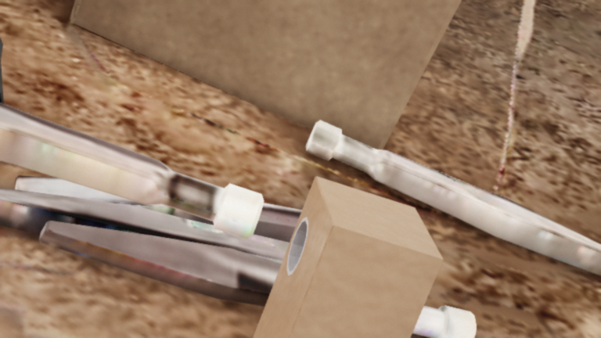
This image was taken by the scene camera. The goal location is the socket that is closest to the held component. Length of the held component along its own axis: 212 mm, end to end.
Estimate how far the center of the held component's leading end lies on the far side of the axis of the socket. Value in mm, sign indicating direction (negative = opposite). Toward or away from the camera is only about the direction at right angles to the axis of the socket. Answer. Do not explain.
-1.2

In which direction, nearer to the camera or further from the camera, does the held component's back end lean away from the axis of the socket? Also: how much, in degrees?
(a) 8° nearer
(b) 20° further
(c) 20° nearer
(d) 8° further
d

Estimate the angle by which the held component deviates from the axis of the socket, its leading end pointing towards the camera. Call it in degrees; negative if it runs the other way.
8

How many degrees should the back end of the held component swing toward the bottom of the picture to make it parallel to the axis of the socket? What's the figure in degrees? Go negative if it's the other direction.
1

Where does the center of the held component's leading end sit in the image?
[258, 218]

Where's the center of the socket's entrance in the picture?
[297, 246]

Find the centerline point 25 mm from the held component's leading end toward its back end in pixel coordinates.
[201, 199]

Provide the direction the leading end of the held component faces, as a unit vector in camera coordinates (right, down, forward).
[0.95, 0.32, 0.07]

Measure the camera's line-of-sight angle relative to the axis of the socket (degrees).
77

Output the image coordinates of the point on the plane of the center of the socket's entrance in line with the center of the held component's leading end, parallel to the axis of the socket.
[302, 231]
